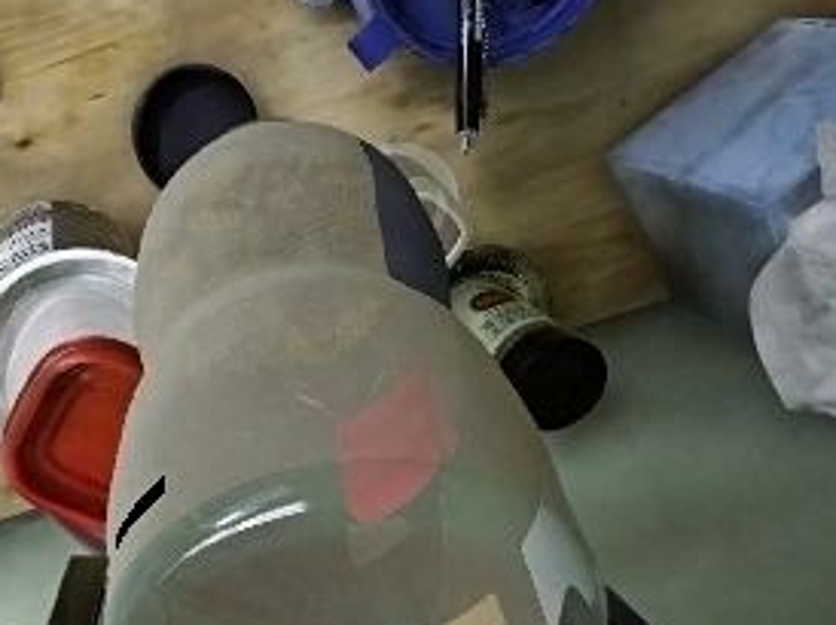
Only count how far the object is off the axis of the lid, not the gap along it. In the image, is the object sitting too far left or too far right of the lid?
Left

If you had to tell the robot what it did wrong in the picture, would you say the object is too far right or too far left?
I'd say it's too far left.

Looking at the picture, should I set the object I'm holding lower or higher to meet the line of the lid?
lower

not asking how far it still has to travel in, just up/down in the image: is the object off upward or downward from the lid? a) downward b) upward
b

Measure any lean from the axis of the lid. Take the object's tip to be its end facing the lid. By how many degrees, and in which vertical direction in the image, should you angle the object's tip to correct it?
11° down

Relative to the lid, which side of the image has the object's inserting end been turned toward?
Right
